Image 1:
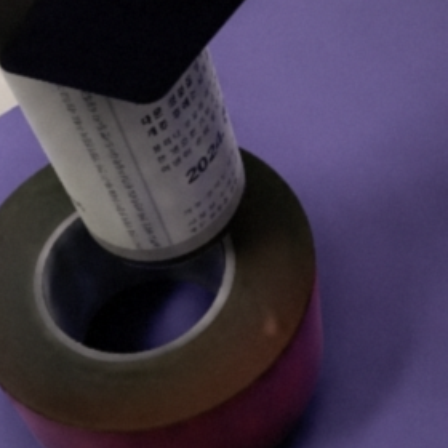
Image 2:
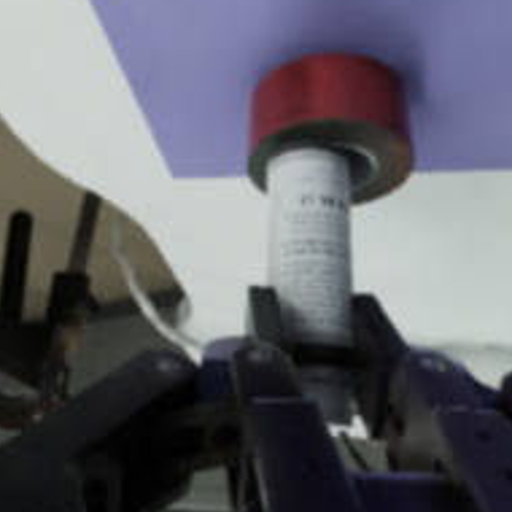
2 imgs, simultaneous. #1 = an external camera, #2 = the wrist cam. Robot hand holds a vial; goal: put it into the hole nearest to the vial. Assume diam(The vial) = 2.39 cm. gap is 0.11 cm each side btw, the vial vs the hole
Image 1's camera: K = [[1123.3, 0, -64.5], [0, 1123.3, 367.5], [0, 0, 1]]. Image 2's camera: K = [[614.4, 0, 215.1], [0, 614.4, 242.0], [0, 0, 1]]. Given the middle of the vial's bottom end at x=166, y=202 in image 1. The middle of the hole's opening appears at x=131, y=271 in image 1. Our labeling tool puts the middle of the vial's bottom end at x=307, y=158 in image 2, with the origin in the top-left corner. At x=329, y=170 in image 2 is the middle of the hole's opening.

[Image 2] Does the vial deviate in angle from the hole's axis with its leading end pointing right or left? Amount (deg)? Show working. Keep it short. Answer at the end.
Leading end at x=307, y=158
50 mm back along its center line: x=309, y=319
If it were straight, that would be at x=305, y=316
The difference has a component of 3.9 px right
At about 3.75 px/mm, that's 3.9 / 3.75 = 1.0 mm
Its back end leans asin(1.0 / 50) = 1° that way, so its leading end points left
=> 1° left

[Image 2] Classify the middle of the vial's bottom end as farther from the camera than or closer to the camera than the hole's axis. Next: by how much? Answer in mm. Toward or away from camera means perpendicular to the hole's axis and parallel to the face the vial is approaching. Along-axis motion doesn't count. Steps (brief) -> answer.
Image 2: leading end at x=307, y=158, hole at x=329, y=170
Image 1: leading end at x=166, y=202, hole at x=131, y=271
Let g be the gap along the axis, d the offset away from image 2's camera, and s the offset to the right in image 2
s ≈ -6.6 mm
In image 2 it looks -3.6 mm out along the axis: 0.85 g + 0.53 d + 0.01 s = -3.6
In image 1 it looks 8.4 mm across the axis (right is positive): -0.99 d + 0.15 s = 8.4
Solving: g = 1.8 mm, d = -9.5 mm
=> 9.5 mm closer

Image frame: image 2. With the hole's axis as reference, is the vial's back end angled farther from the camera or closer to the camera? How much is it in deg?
3° farther
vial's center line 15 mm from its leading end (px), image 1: x=142, y=145
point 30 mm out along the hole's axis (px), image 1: x=82, y=148
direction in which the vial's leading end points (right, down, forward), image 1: [0.39, 0.40, 0.83]
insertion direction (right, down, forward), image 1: [0.35, 0.44, 0.83]
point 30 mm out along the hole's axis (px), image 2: x=329, y=257
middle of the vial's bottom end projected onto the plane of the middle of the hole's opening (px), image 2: x=307, y=153
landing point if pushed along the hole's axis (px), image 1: x=168, y=208

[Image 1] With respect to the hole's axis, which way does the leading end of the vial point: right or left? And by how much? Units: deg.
3° right

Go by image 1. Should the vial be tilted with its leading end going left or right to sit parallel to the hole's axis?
left

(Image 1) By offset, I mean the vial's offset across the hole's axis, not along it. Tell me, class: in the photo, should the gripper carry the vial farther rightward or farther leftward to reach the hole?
It should carry it farther leftward.

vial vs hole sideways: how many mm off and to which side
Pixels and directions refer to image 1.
8.1 mm, right
